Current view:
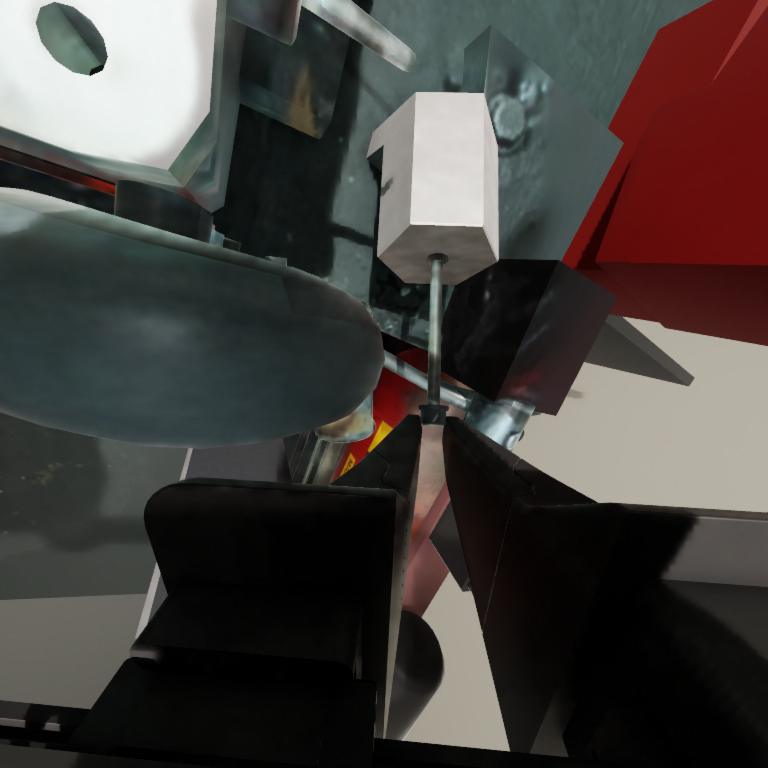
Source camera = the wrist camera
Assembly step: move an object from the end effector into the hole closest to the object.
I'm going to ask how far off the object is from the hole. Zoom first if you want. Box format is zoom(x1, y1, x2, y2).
zoom(370, 230, 480, 340)
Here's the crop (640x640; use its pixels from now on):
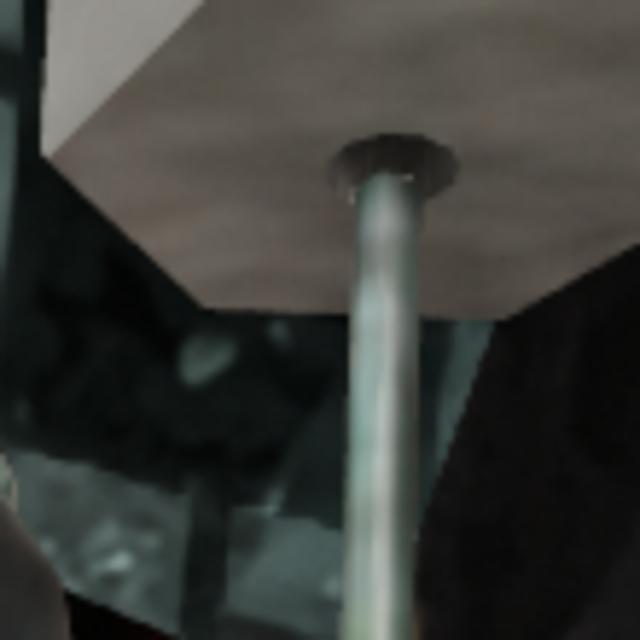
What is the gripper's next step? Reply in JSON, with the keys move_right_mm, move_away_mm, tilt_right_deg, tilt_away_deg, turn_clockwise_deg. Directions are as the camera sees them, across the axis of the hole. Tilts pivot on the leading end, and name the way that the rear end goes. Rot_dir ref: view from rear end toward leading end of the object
{"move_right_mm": 0.2, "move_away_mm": 0.2, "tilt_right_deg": 0, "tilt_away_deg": 2, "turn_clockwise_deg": 0}
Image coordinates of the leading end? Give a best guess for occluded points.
[388, 187]
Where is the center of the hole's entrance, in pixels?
[391, 172]
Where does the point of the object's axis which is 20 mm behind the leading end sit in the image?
[381, 477]
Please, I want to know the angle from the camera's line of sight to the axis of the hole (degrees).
59
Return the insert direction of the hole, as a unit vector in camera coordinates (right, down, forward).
[0.05, -0.99, 0.15]
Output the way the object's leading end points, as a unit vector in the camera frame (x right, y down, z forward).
[0.05, -0.98, 0.19]
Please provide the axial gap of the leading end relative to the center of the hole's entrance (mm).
1
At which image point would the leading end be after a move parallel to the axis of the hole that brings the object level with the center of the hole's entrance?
[388, 170]
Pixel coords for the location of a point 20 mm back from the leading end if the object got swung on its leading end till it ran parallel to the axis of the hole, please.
[379, 483]
